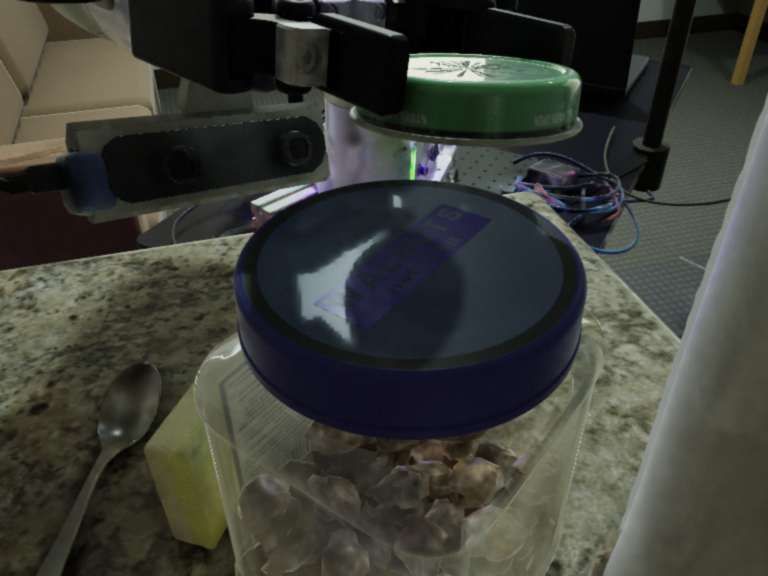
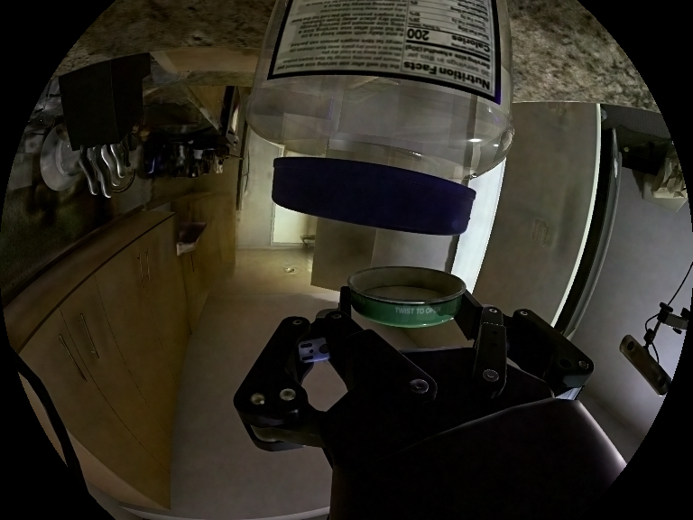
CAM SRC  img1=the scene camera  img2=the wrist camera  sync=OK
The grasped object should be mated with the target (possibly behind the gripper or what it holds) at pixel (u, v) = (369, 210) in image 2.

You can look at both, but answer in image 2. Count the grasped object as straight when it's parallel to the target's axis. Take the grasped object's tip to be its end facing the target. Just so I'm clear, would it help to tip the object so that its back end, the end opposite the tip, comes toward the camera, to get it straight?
No
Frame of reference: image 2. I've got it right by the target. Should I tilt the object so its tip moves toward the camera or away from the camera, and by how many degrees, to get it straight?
Tip toward the camera, 6°
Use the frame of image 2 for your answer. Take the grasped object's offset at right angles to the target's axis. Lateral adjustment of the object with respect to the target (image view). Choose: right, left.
Left
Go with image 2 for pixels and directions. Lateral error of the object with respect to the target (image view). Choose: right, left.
Right
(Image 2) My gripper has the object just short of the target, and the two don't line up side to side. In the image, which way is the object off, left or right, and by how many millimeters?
Right, 30.4 mm
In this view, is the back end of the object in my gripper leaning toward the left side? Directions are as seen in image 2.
No
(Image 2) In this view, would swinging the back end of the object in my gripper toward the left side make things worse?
No
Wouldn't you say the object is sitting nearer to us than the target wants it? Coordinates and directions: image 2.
Yes
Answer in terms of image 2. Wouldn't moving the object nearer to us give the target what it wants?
No
